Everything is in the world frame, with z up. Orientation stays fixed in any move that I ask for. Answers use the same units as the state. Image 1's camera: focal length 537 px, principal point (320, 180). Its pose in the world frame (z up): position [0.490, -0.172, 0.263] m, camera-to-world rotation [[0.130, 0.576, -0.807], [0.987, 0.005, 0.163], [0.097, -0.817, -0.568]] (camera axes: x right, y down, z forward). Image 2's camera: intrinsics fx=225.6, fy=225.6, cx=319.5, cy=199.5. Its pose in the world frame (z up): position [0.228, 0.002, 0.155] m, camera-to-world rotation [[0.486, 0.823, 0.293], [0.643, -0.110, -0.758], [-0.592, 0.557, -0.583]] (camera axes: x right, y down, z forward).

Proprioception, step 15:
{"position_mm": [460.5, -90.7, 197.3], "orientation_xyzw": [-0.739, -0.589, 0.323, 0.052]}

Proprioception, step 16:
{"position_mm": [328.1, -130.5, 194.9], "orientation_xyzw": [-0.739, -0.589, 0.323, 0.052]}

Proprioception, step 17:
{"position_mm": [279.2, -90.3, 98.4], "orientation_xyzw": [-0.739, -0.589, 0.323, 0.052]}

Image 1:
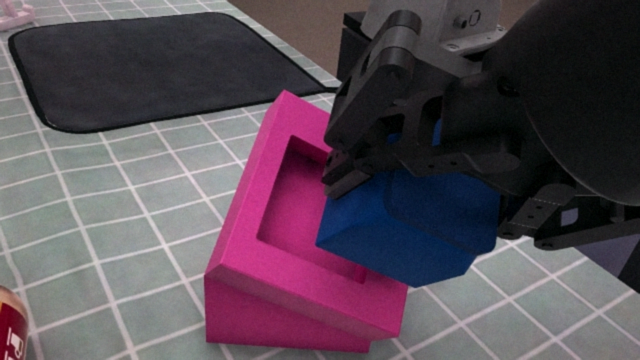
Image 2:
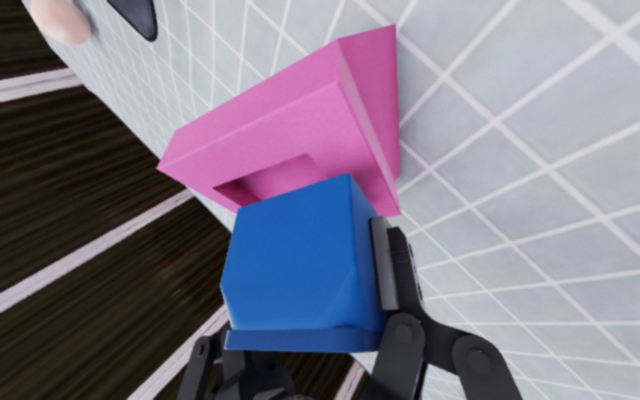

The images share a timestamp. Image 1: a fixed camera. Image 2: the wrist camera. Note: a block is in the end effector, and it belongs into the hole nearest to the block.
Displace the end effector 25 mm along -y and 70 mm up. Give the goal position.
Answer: [279.2, -115.3, 168.4]
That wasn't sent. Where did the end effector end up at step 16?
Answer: [328.1, -130.5, 194.9]
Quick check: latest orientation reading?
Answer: [-0.739, -0.589, 0.323, 0.052]
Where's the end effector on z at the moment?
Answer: 98.4
